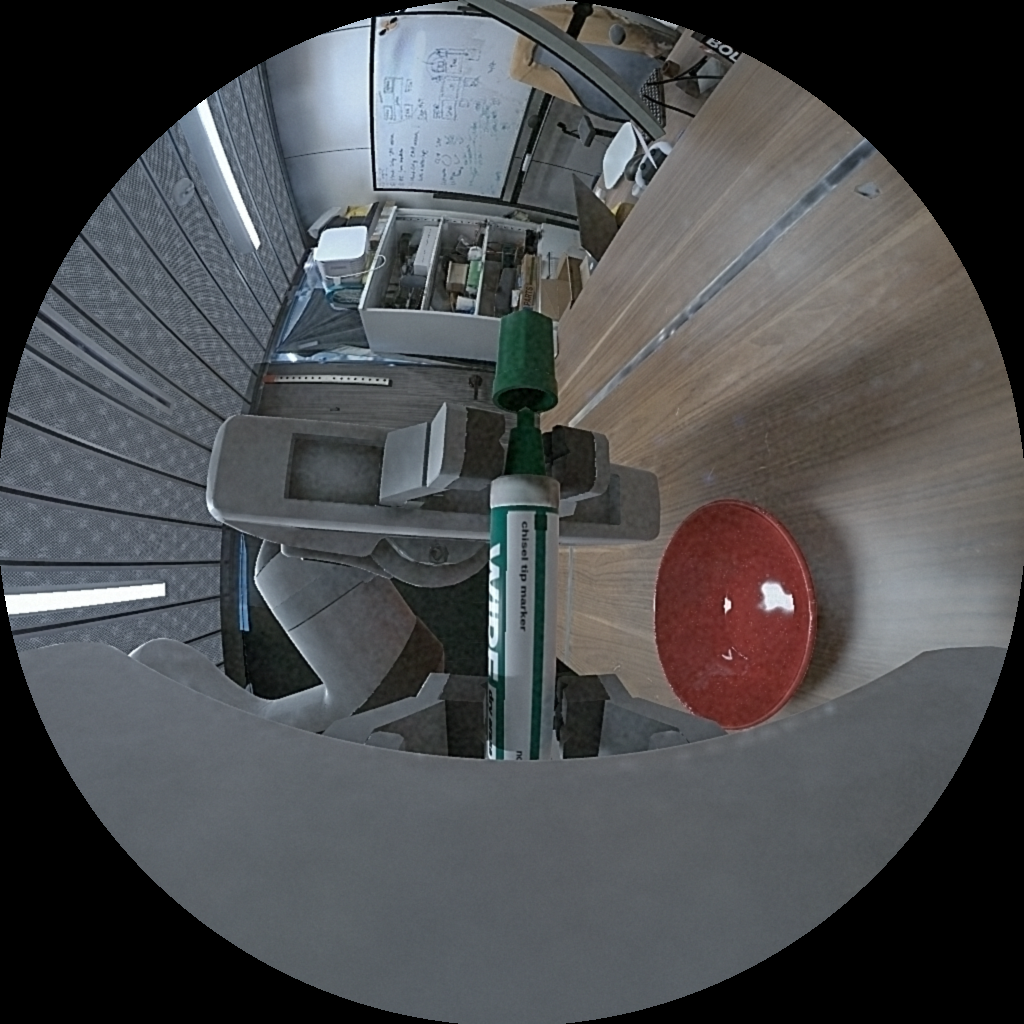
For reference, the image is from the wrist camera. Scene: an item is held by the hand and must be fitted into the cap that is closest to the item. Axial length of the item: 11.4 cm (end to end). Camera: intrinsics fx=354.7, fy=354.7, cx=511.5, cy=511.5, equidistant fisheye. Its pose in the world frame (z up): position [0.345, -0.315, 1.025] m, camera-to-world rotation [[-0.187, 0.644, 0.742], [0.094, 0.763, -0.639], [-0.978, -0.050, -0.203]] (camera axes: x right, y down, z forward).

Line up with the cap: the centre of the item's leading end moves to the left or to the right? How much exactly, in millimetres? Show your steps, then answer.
Leading end at [525, 406], cap at [525, 400]
Gap along the axis ≈ 2.8 mm
Pushed straight in, it lands at [525, 397]
Its miss has a component of 0.7 px to the right
Scale that way ≈ 3.78 px/mm
Offset = 0.7 / 3.78 = 0.2 mm
=> 0.2 mm left

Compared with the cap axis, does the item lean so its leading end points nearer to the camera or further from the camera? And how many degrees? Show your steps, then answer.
If it were straight, the item would be seen about 64° from end-on
It's seen about 66° from end-on
Its tail end leans 66 - 64 = 2° further from the camera, so its leading end points nearer to the camera
=> 2 degrees nearer

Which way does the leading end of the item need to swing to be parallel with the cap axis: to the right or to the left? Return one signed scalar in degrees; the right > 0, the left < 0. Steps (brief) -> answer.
Leading end at [525, 406]
50 mm back along its center line: [523, 605]
If it were straight, that would be at [521, 605]
The difference has a component of 2.3 px to the right
At about 4.21 px/mm, that's 2.3 / 4.21 = 0.5 mm
Its tail end leans asin(0.5 / 50) = 1° that way, so its leading end points to the left
=> 1

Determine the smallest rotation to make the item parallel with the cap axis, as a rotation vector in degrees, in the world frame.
[1, -1, 1]

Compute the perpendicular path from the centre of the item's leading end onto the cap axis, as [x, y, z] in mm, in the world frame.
[1.9, -1.2, -0.4]

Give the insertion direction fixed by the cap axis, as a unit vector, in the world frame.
[-0.53, -0.85, -0.01]

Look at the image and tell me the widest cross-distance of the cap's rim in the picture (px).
56

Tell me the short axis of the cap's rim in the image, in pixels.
25

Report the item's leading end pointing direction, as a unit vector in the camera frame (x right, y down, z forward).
[0.02, -0.99, 0.12]

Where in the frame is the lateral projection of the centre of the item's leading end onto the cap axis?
[525, 410]
